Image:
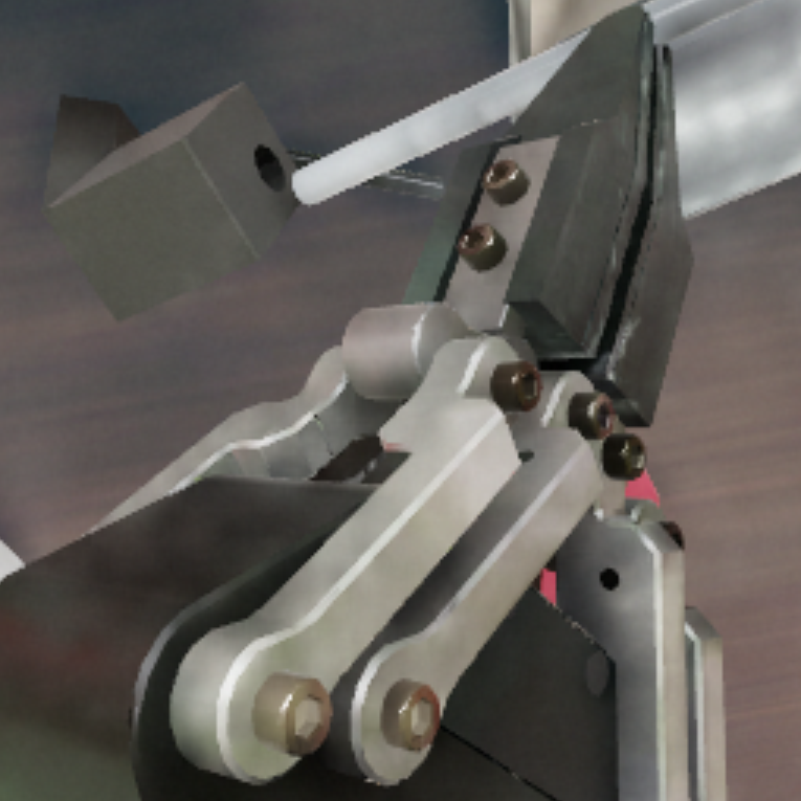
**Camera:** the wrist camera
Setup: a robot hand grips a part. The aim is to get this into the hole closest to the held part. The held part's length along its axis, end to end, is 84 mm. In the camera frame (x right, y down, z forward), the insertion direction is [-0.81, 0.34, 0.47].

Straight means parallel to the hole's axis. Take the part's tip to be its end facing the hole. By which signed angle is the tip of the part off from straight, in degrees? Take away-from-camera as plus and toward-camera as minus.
+4.7°
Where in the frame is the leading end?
[301, 189]
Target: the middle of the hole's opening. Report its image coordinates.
[270, 168]
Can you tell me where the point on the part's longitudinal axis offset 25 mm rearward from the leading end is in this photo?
[418, 134]
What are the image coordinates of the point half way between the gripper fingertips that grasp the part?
[640, 8]
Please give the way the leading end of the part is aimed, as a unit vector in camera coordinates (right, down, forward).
[-0.78, 0.32, 0.54]
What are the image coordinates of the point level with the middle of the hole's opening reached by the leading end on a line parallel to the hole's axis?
[284, 196]
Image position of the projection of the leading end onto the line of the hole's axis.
[287, 160]
